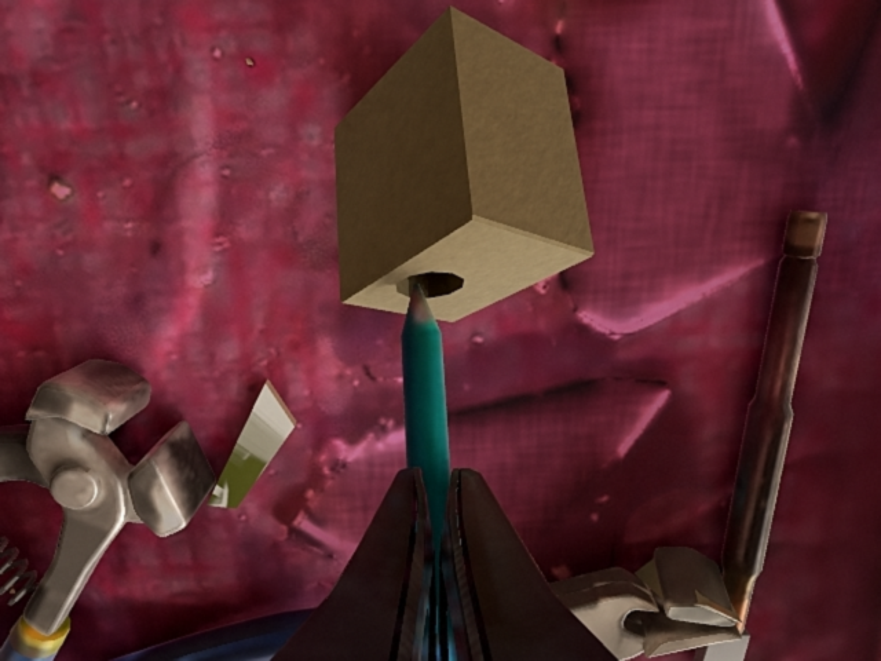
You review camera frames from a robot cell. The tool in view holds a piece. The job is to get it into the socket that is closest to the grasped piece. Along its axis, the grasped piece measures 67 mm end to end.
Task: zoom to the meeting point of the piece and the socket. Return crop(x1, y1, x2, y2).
crop(240, 230, 520, 510)
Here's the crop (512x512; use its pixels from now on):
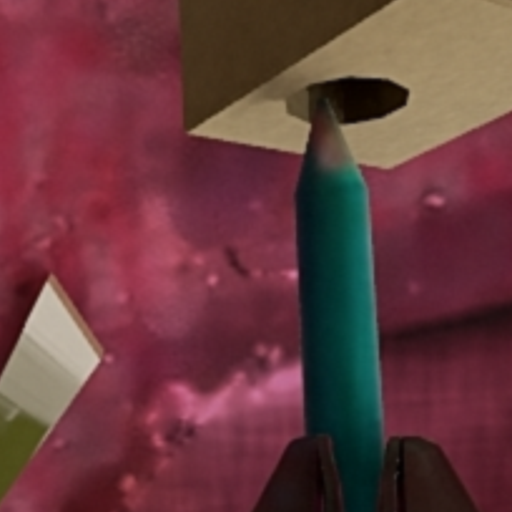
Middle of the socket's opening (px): (347, 102)
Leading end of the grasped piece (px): (322, 99)
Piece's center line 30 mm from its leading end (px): (339, 423)
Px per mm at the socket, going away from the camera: 3.9
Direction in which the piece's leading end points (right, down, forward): [-0.06, -0.95, 0.31]
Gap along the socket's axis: 0.8 mm
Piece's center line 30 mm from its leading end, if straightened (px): (347, 423)
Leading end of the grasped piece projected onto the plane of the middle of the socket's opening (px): (322, 92)
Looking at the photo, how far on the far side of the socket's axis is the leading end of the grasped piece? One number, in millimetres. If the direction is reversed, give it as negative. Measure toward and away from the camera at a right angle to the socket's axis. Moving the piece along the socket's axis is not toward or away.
-3.0
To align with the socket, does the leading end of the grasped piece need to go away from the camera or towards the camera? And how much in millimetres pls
Away, 3.0 mm
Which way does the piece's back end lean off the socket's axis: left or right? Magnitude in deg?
Left, 1°
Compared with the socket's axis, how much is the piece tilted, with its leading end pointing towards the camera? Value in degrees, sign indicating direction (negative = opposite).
0
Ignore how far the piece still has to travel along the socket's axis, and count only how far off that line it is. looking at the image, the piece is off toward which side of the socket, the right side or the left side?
the left side
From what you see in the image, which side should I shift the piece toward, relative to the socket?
The right
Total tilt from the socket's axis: 1°
